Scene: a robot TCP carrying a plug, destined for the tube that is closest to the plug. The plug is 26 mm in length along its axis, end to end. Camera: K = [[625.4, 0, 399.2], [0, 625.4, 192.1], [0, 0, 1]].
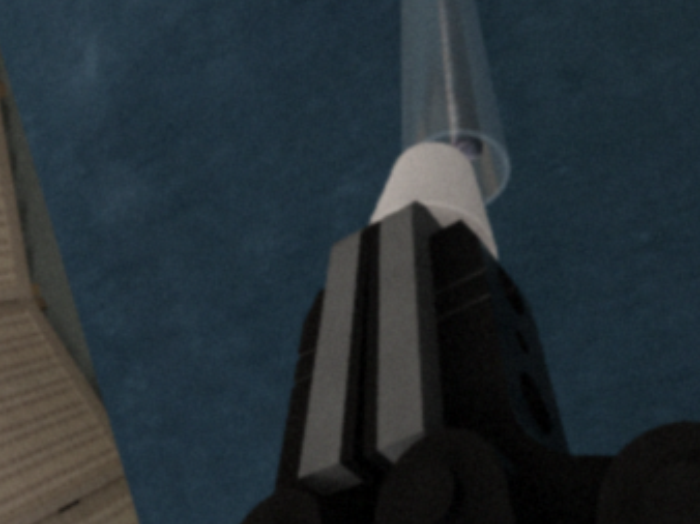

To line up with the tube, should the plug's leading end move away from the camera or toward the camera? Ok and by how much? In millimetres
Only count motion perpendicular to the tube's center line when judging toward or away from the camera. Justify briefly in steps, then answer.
Leading end at (433, 176), tube at (456, 175)
Gap along the axis ≈ 4.1 mm
Pushed straight in, it lands at (432, 163)
Its miss has a component of 14.2 px toward the camera
Scale that way ≈ 4.05 px/mm
Offset = 14.2 / 4.05 = 3.5 mm
Final answer: 3.5 mm away
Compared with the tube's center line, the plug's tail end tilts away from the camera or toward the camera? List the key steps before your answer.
Leading end at (433, 176)
10 mm back along its center line: (431, 205)
If it were straight, that would be at (435, 212)
The difference has a component of 7.1 px toward the camera
At about 4.27 px/mm, that's 7.1 / 4.27 = 1.7 mm
Its tail end leans asin(1.7 / 10) = 10° that way, so its leading end points away from the camera
Final answer: toward
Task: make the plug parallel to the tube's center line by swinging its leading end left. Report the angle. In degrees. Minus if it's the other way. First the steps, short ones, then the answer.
Leading end at (433, 176)
10 mm back along its center line: (431, 205)
If it were straight, that would be at (435, 212)
The difference has a component of 3.5 px left
At about 5.76 px/mm, that's 3.5 / 5.76 = 0.6 mm
Its tail end leans asin(0.6 / 10) = 3° that way, so its leading end points right
Final answer: 3
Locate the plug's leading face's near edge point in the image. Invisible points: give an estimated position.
(429, 139)
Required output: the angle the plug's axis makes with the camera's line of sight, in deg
30
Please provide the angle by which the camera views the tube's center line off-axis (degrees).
39
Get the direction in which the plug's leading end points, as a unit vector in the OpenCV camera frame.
[0.08, -0.52, 0.85]
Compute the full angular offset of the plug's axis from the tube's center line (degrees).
10
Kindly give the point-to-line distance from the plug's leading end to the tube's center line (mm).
5.6
